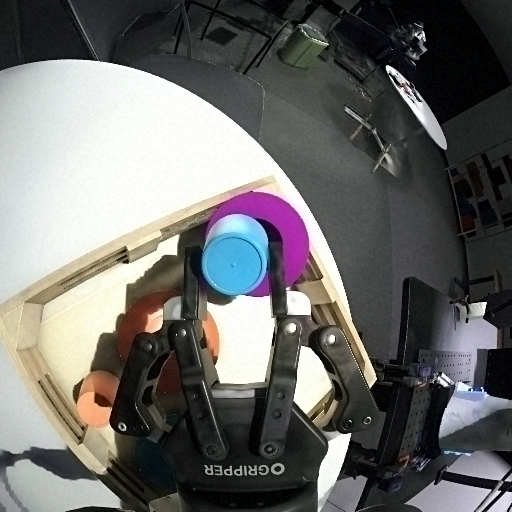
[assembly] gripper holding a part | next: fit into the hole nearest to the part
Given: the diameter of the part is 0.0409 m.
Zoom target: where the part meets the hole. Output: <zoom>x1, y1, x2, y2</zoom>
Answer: <zoom>180, 160, 340, 320</zoom>
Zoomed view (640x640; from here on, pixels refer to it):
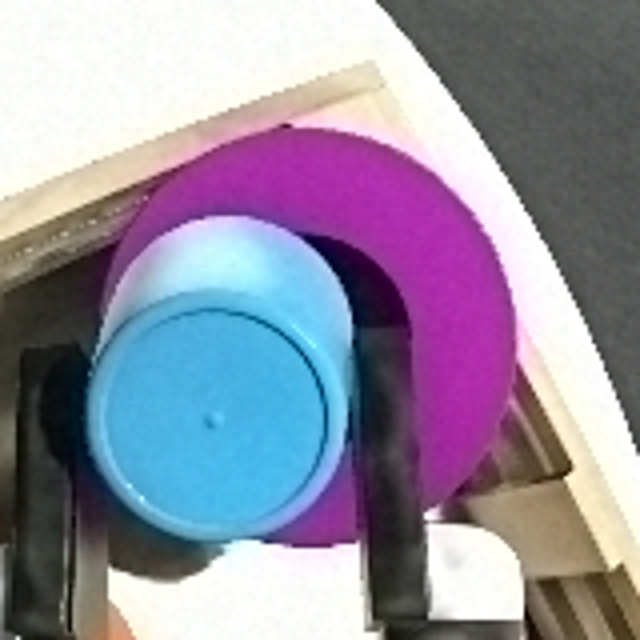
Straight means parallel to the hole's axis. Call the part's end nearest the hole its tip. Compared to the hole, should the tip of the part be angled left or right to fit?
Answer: Right.
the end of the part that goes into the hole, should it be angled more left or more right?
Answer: right
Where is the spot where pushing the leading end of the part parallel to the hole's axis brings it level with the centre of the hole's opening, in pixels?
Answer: (262, 319)
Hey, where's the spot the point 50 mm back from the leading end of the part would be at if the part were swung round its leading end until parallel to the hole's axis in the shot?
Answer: (147, 392)
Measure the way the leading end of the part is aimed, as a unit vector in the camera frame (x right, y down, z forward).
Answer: [-0.04, -0.22, 0.98]
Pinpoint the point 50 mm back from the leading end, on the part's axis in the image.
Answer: (214, 414)
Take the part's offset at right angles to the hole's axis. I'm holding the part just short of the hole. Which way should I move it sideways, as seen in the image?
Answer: Right.
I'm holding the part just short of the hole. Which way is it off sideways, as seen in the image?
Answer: Left.
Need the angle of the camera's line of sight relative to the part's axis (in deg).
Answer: 10 deg
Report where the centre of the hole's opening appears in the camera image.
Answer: (301, 343)
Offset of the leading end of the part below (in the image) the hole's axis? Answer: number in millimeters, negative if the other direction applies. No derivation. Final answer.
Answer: -4.7
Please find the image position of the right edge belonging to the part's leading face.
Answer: (353, 338)
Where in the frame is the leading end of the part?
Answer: (229, 340)
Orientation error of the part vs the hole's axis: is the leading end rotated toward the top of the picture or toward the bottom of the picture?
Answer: up
